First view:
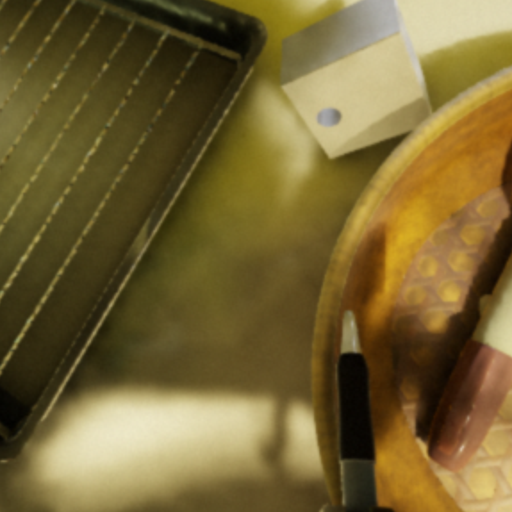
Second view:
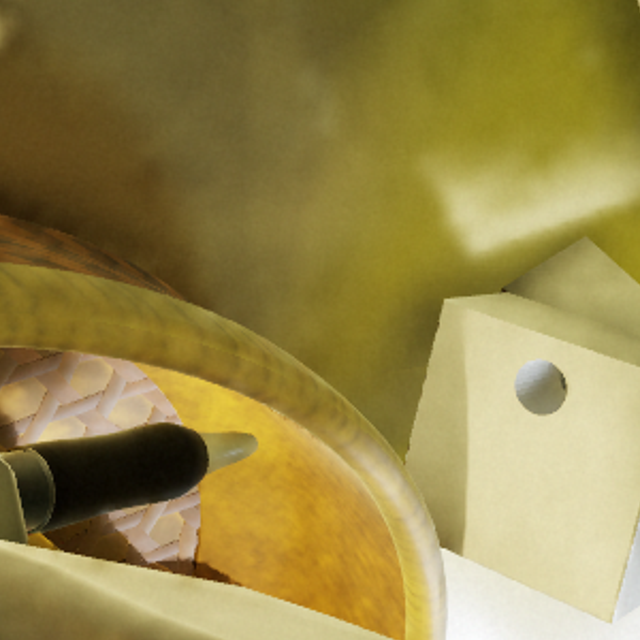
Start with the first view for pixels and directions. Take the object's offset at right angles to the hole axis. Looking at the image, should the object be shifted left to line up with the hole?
Yes
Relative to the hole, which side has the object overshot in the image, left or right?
Right
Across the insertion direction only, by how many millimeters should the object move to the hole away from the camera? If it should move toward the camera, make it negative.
-5 mm
